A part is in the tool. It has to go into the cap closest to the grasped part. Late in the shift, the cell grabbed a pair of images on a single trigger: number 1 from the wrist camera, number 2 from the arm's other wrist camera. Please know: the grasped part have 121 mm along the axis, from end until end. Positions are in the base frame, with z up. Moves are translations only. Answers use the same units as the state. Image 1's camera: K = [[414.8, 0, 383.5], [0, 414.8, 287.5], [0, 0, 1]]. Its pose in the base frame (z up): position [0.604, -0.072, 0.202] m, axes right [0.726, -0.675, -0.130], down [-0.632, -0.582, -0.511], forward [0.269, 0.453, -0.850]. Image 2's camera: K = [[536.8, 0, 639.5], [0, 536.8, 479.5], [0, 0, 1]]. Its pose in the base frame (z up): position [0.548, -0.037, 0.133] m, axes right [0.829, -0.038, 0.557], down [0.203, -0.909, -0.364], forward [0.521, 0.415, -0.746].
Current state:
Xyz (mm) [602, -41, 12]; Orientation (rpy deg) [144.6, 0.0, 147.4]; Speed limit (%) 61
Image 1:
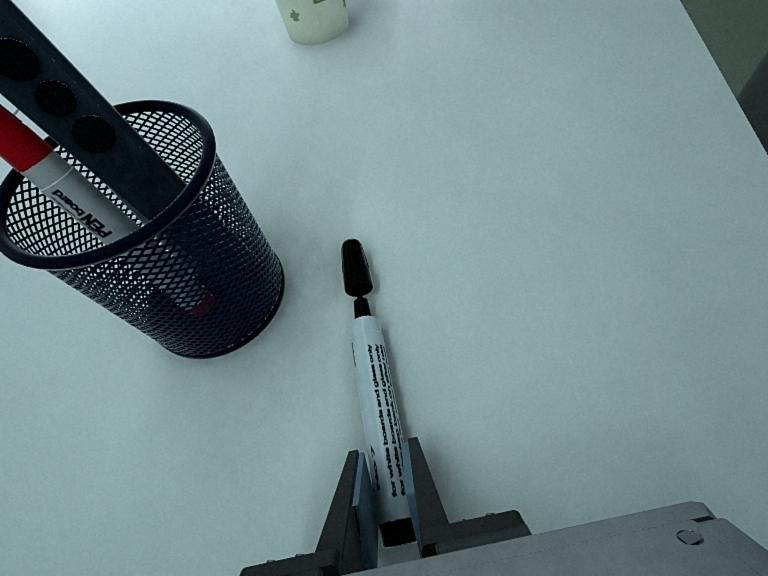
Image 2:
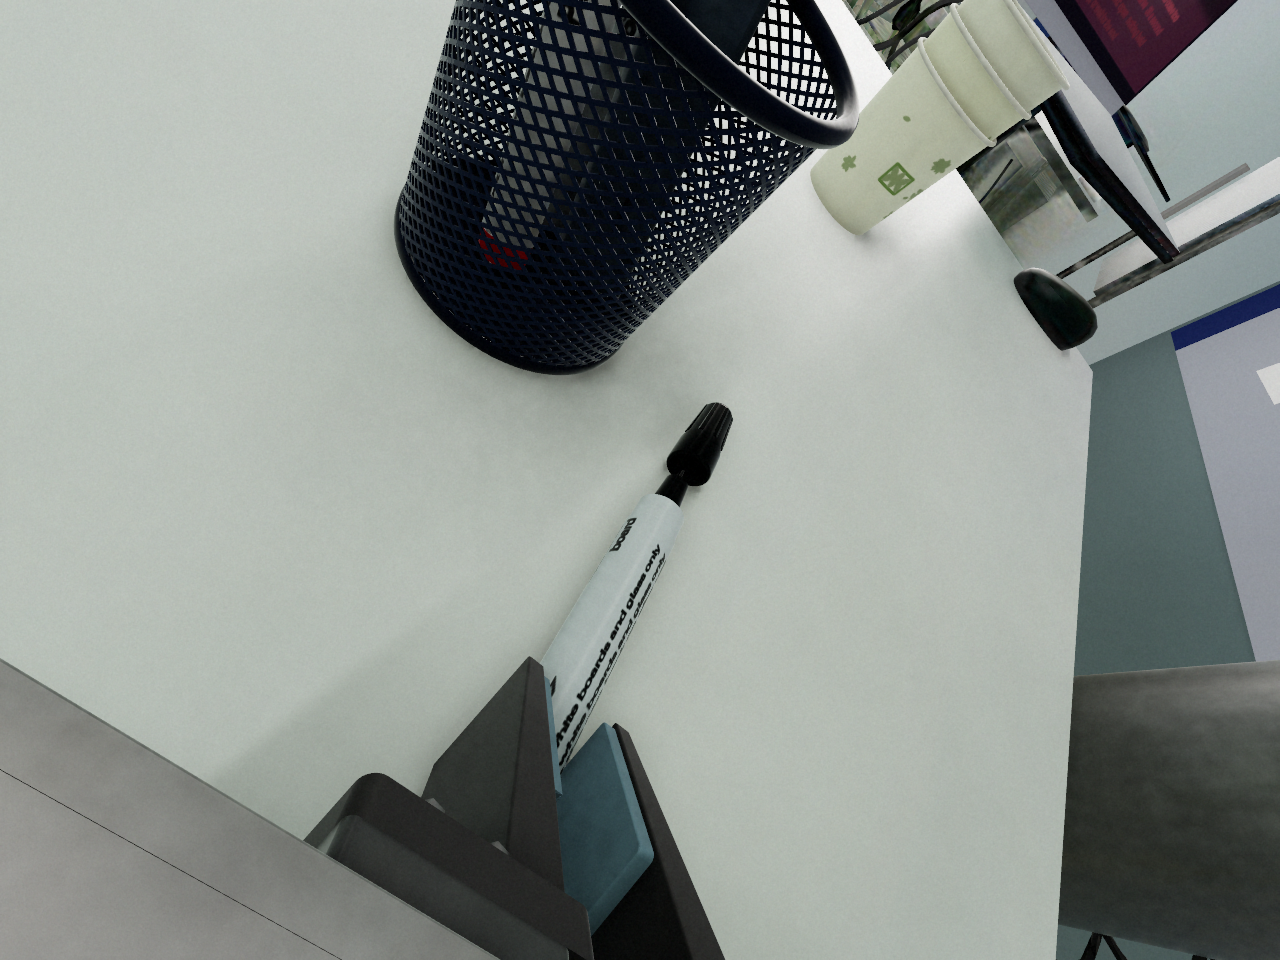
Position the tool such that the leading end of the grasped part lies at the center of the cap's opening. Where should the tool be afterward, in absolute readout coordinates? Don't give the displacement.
[603, -40, 14]
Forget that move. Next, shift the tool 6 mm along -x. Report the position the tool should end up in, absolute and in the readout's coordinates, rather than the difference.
[596, -41, 12]
